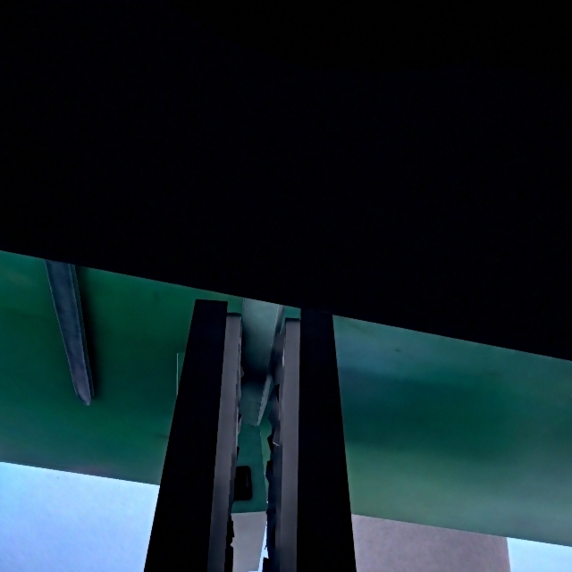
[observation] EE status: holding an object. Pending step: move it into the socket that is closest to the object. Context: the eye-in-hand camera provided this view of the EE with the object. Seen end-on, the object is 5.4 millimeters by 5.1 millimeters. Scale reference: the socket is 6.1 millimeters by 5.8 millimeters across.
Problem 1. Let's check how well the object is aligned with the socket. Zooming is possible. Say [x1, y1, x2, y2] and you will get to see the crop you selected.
[30, 222, 380, 572]
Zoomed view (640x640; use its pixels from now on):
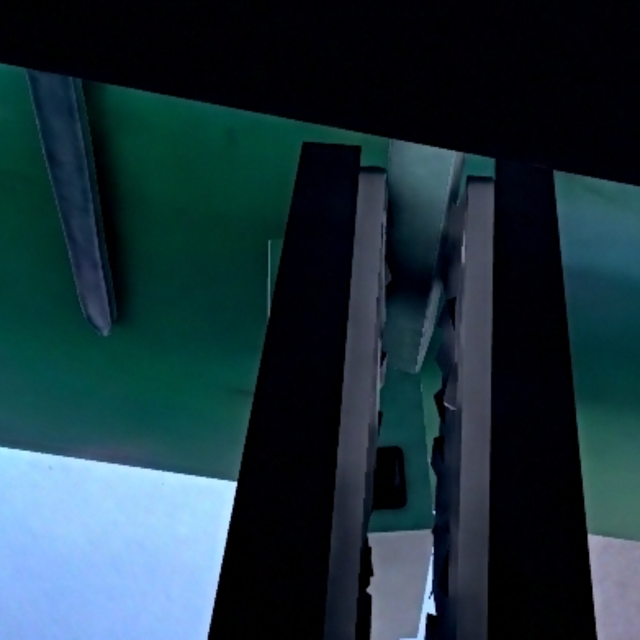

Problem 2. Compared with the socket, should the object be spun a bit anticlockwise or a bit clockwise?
anticlockwise

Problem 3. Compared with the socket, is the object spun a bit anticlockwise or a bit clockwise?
clockwise

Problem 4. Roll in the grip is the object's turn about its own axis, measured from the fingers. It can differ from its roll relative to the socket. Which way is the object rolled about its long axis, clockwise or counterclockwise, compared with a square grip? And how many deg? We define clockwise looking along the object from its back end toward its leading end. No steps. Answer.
16° clockwise

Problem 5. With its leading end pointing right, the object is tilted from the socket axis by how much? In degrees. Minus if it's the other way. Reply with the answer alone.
-1

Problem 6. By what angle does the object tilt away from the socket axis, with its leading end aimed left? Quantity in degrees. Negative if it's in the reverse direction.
1

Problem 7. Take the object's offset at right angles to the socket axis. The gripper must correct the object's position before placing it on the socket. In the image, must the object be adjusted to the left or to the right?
To the left

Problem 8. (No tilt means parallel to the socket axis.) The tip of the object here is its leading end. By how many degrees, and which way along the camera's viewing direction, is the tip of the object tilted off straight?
4° away from the camera

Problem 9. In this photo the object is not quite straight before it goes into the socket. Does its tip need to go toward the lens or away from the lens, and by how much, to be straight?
Toward the lens, 4°

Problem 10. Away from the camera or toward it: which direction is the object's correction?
Away from the camera.

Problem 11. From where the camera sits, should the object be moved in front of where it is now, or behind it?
behind

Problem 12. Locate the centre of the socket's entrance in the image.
(373, 478)

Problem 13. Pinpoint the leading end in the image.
(400, 344)

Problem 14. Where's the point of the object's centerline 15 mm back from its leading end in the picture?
(413, 256)

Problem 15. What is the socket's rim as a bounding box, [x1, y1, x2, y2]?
[346, 451, 400, 505]

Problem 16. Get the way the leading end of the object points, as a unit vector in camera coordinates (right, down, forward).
[-0.12, 0.64, 0.76]

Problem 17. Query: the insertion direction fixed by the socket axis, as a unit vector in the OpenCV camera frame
[-0.10, 0.70, 0.71]

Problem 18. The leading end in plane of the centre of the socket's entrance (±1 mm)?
no

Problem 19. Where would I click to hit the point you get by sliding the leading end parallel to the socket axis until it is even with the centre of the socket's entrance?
(386, 484)

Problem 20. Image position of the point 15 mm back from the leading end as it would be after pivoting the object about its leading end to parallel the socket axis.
(410, 245)

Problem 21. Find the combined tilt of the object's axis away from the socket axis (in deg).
4
